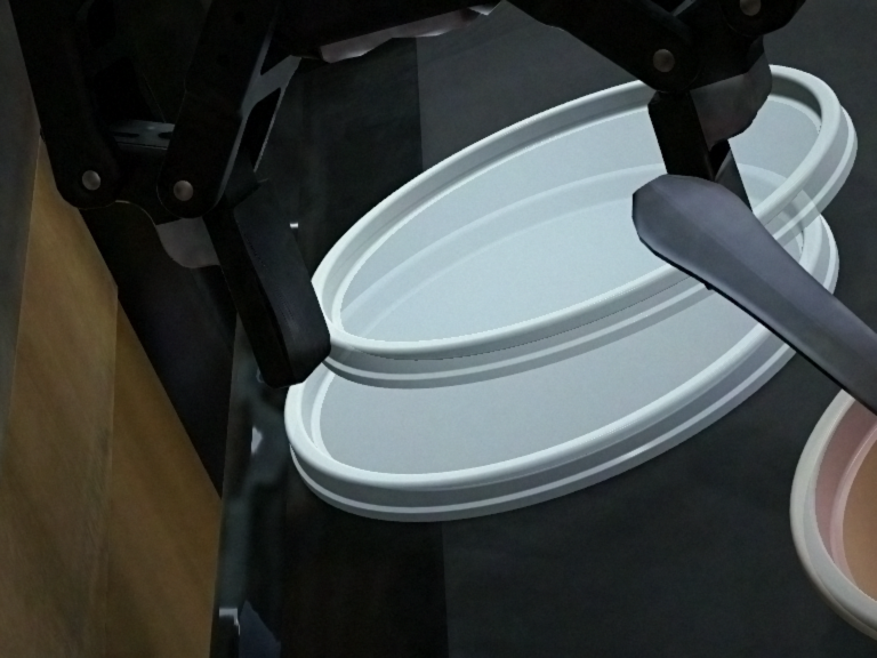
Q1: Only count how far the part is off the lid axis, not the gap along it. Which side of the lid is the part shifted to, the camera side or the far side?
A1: The far side, 11 mm.
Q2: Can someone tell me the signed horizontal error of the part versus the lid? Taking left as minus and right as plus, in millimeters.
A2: +13 mm
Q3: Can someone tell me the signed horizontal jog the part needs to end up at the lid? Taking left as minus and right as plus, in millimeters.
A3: -13 mm
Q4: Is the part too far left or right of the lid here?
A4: right
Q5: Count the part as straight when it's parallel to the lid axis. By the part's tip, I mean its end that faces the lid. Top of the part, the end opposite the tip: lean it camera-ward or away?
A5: Camera-ward
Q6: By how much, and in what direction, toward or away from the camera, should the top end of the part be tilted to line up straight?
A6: 4° toward the camera
